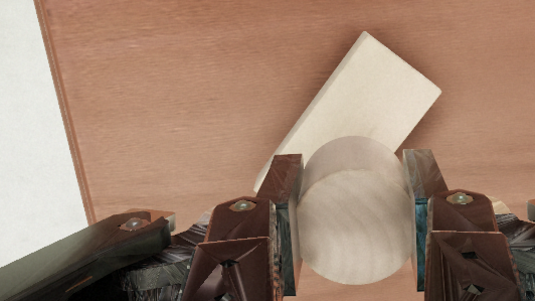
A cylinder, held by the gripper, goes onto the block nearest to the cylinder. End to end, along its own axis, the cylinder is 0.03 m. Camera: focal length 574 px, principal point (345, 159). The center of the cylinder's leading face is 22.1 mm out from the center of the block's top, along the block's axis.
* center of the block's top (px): (346, 142)
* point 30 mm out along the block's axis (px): (354, 173)
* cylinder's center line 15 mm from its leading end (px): (354, 205)
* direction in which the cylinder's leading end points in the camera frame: [0.01, -0.29, 0.96]
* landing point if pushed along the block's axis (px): (348, 160)
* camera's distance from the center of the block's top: 17.7 cm
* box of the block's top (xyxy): [252, 33, 444, 239]

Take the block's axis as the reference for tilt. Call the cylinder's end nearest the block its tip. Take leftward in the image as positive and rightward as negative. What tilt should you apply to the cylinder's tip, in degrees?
4°
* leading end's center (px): (353, 185)

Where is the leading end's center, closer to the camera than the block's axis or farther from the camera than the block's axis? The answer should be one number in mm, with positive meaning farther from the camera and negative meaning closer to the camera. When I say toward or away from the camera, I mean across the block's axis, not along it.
6.0

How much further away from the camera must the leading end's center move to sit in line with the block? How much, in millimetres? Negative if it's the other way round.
-6.0
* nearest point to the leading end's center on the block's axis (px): (352, 164)
